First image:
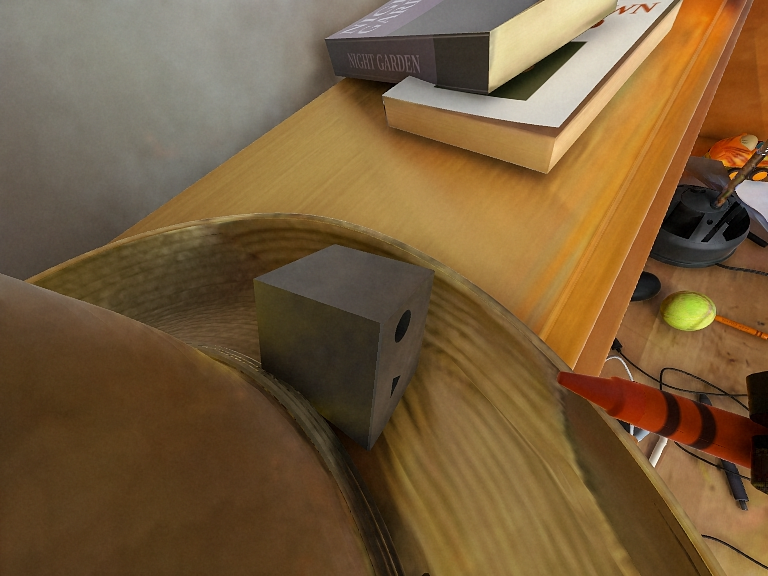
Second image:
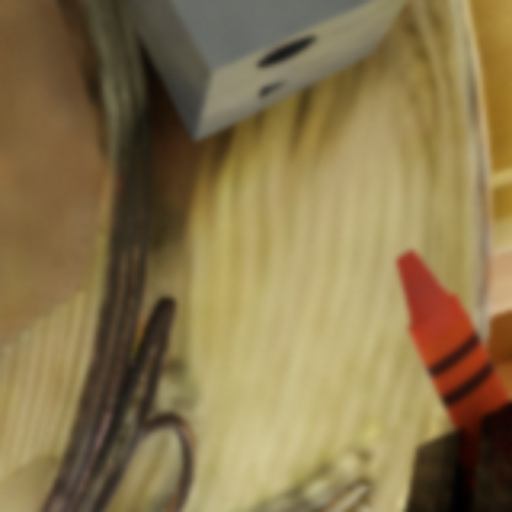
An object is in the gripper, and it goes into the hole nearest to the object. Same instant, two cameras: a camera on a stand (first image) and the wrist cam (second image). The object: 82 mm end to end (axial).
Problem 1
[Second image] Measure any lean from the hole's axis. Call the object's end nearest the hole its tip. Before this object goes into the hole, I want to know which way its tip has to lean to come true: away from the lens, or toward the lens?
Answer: Toward the lens
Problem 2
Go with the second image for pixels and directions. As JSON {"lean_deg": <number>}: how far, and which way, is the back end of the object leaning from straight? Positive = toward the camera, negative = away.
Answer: {"lean_deg": 4}
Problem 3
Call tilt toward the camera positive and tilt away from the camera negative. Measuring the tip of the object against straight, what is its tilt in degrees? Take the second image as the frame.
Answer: -4°
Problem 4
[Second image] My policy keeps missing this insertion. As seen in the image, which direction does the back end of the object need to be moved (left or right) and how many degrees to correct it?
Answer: Right, 4 degrees
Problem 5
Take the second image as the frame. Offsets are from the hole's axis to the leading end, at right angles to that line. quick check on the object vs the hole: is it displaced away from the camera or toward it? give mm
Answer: toward the camera, 1 mm
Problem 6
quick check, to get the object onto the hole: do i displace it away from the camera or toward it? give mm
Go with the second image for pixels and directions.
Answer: away from the camera, 1 mm
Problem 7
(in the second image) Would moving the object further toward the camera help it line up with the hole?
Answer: No
